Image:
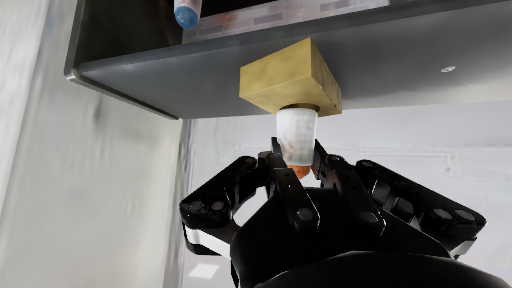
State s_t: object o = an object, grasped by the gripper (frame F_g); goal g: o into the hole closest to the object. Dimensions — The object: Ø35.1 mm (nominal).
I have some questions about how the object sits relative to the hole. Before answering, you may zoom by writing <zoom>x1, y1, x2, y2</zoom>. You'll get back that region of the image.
<zoom>250, 70, 350, 170</zoom>
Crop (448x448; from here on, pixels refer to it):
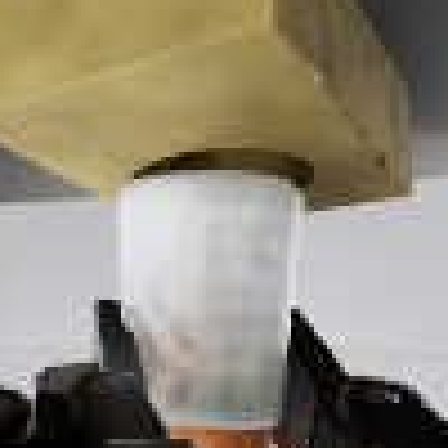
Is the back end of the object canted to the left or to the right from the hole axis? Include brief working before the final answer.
Leading end at x=208, y=185
50 mm back along its center line: x=198, y=438
If it were straight, that would be at x=210, y=441
The difference has a component of 12.1 px to the left
At about 5.31 px/mm, that's 12.1 / 5.31 = 2.3 mm
Its back end leans asin(2.3 / 50) = 3° that way, so its leading end points to the right
Answer: left
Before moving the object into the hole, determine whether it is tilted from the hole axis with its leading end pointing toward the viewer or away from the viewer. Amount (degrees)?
8° toward
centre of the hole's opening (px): x=220, y=181
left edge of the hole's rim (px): x=130, y=186
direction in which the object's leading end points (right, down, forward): [0.04, -1.00, 0.00]
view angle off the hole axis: 71°
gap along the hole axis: 2.8 mm
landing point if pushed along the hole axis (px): x=208, y=172
